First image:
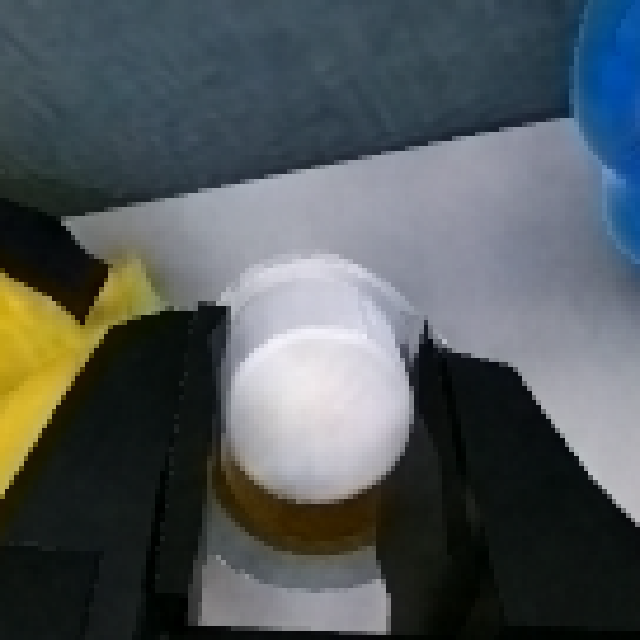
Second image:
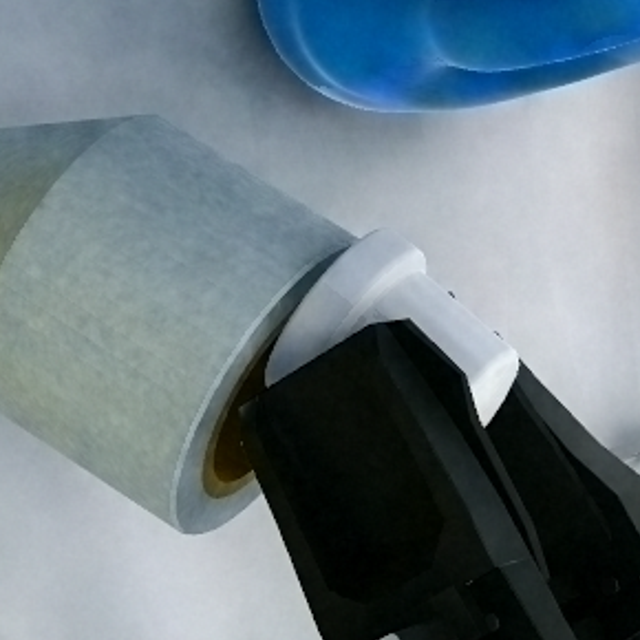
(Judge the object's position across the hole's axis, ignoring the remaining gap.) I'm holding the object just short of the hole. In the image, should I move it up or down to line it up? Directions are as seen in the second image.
down
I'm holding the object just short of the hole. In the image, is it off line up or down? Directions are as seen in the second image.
up
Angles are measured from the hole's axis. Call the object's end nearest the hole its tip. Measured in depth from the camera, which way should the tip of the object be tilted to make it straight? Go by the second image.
Away from the camera
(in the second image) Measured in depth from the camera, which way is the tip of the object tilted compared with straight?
Toward the camera
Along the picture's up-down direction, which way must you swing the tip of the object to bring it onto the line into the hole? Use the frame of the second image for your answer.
Downward
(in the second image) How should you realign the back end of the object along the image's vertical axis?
Tilt it up
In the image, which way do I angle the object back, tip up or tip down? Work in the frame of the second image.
Tip down
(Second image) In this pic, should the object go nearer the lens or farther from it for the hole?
Farther
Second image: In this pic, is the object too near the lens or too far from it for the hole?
Too near
